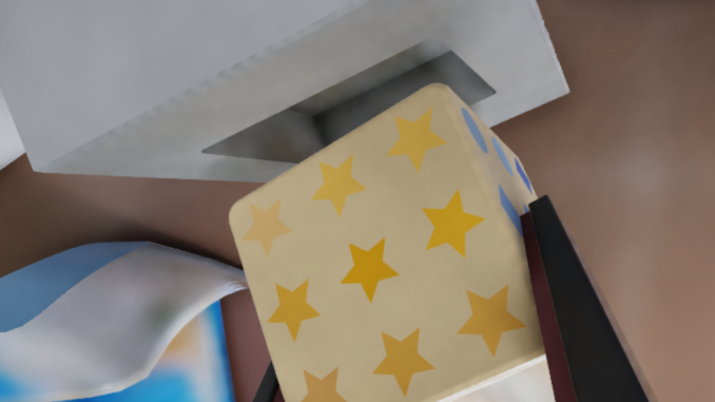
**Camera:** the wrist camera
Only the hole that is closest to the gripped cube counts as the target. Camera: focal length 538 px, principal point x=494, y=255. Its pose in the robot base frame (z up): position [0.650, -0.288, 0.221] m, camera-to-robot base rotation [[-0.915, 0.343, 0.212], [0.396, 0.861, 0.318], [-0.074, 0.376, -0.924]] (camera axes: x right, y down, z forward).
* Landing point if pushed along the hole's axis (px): x=369, y=120
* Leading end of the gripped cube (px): x=391, y=177
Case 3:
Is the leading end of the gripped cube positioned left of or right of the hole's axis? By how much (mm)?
0.6 mm left
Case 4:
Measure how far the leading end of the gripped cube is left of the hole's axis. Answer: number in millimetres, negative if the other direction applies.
0.6
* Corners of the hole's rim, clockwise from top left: x=196, y=152, x=435, y=35, x=497, y=92, x=332, y=167
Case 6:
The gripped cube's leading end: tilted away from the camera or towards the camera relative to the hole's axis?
Away
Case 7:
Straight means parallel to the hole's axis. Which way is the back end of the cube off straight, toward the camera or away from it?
Toward the camera, by 14.7°.
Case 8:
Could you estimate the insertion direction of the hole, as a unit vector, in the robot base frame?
[0.00, -0.95, -0.30]
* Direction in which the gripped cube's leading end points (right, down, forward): [-0.39, -0.89, 0.23]
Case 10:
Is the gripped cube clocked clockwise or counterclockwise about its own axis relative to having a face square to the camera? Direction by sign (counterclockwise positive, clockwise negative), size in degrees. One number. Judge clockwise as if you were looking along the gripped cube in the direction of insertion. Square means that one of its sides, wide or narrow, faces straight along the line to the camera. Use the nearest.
21.6
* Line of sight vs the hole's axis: 73.7 deg
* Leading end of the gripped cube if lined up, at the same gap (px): x=393, y=176
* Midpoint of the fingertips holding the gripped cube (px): x=433, y=300
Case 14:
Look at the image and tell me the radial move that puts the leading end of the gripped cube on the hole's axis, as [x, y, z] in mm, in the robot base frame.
[-0.9, -0.2, 0.7]
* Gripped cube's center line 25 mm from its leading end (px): x=426, y=266
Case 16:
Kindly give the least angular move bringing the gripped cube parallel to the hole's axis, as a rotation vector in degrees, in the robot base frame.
[-14, 2, -5]
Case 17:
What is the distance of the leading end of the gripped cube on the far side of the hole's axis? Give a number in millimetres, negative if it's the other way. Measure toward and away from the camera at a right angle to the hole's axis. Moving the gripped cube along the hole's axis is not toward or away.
1.0
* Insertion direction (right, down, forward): [-0.36, -0.93, -0.02]
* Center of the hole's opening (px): x=370, y=118
